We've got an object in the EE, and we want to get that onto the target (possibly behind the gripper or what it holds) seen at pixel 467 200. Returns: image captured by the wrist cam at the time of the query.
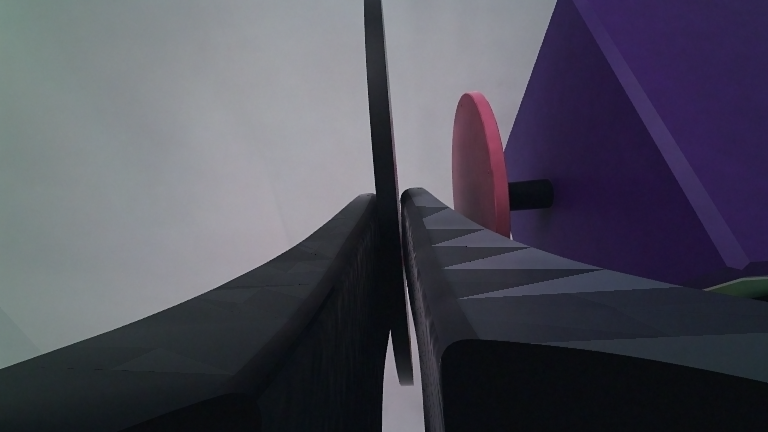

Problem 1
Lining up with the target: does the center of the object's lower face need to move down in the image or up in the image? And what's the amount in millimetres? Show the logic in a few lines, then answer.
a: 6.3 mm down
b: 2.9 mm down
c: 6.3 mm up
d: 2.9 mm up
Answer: Leading end at (398,191), target at (467,200)
Gap along the axis ≈ 28.6 mm
Pushed straight on, it lands at (463,185)
Its miss has a component of 14.9 px up in the image
Scale that way ≈ 2.35 px/mm
Offset = 14.9 / 2.35 = 6.3 mm
Final answer: a
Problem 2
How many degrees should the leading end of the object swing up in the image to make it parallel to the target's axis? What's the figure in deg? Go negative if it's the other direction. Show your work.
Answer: Leading end at (398,191)
10 mm back along its center line: (375,193)
If it were straight, that would be at (375,193)
The difference has a component of 0.1 px up in the image
At about 2.25 px/mm, that's 0.1 / 2.25 = 0.0 mm
Its back end leans asin(0.0 / 10) = 0° that way
Final answer: 0
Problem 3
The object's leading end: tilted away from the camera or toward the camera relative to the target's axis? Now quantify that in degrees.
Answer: Away, 2 degrees
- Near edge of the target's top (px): (495,201)
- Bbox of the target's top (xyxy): [451, 91, 496, 304]
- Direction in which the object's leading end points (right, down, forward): [0.99, -0.08, -0.06]
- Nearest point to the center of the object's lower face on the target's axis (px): (399,206)
